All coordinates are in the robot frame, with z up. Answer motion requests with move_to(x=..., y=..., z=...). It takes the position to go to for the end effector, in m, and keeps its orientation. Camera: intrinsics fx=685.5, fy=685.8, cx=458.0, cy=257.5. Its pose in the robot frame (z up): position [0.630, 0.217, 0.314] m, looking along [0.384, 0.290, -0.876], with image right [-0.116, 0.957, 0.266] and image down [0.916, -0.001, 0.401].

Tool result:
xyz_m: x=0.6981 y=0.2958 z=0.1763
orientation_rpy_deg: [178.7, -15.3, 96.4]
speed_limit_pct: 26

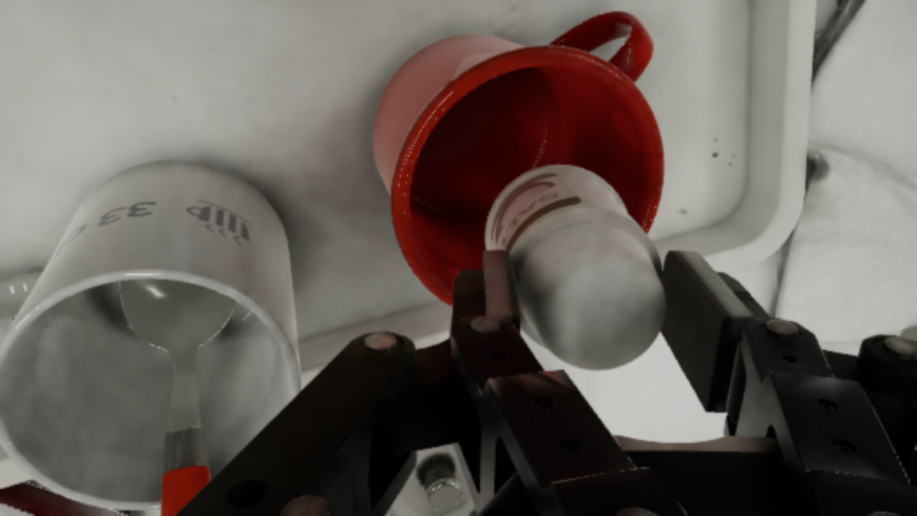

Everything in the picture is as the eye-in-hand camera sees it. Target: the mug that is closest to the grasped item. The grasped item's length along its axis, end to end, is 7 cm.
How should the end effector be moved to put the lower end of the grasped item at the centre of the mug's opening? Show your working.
Now at x=0.6981 y=0.2958 z=0.1763
Move by x=-0.0098 y=-0.0057 z=-0.0077
x: 0.6981 - 0.0098 = 0.6883
y: 0.2958 - 0.0057 = 0.2901
z: 0.1763 - 0.0077 = 0.1686
=> move_to(x=0.6883, y=0.2901, z=0.1686)

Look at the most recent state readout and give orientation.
[178.7, -15.3, 96.4]
